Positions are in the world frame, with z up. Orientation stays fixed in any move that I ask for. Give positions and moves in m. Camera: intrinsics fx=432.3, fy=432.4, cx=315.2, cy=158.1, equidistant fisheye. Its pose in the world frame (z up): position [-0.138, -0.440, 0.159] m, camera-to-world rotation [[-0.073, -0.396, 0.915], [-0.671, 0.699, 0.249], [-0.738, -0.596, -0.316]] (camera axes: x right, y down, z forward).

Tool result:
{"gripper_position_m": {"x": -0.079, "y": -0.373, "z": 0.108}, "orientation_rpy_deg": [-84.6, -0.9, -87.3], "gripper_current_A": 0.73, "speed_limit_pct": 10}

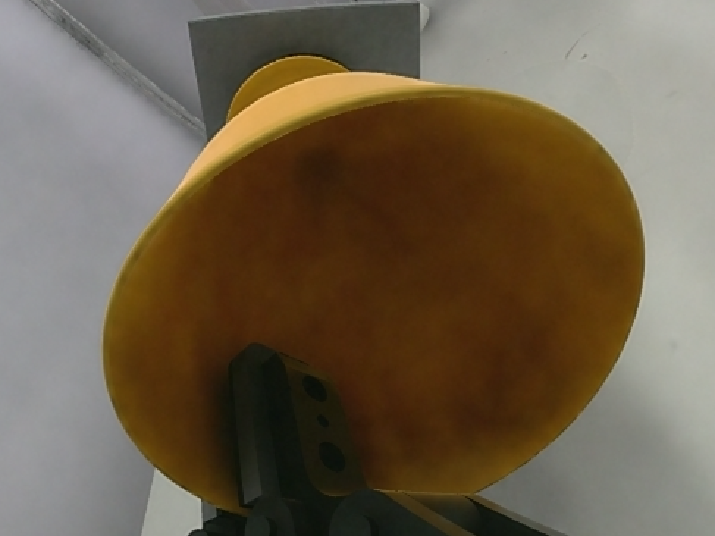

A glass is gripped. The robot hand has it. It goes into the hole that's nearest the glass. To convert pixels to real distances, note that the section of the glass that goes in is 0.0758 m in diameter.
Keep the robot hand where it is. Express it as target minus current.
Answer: {"x": 0.000, "y": 0.000, "z": 0.000}

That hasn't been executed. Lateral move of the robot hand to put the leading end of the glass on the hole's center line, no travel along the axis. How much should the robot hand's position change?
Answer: {"x": 0.000, "y": 0.004, "z": -0.004}
